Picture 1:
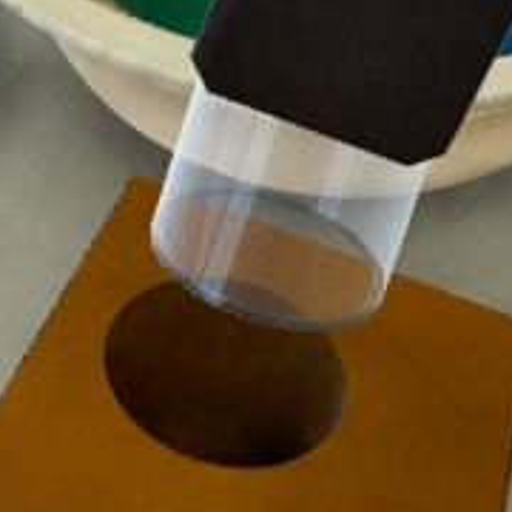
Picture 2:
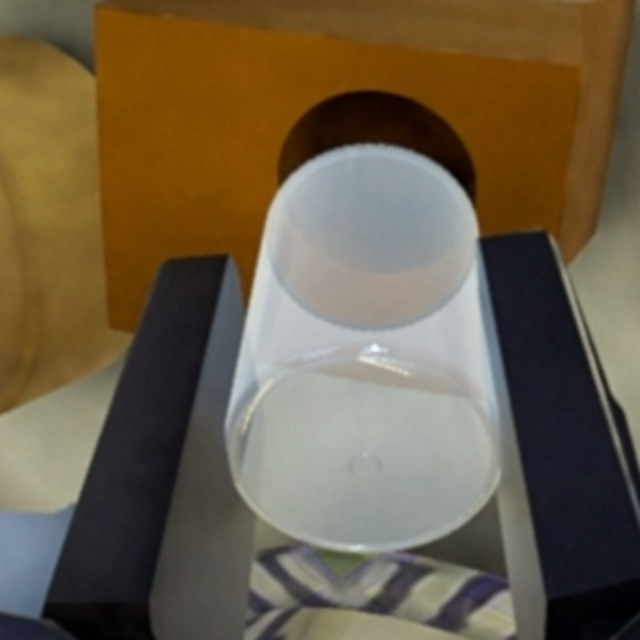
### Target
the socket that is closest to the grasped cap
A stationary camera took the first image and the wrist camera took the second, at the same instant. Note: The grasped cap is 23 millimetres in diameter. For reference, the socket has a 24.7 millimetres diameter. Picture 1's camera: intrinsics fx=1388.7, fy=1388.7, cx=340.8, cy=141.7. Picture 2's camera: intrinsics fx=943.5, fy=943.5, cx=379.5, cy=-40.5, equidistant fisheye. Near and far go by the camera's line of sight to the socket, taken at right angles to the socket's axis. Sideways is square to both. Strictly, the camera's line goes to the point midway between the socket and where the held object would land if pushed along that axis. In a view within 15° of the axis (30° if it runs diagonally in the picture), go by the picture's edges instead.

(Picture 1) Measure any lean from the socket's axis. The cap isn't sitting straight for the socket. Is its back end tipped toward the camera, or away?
Away
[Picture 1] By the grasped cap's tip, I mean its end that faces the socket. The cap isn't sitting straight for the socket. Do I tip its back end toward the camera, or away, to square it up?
Toward
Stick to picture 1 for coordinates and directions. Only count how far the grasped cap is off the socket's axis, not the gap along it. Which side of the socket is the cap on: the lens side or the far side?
the far side
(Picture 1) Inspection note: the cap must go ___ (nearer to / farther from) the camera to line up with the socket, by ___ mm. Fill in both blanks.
Nearer to, 2 mm
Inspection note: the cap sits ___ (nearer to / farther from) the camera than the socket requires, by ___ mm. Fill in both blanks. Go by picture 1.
Farther from, 2 mm
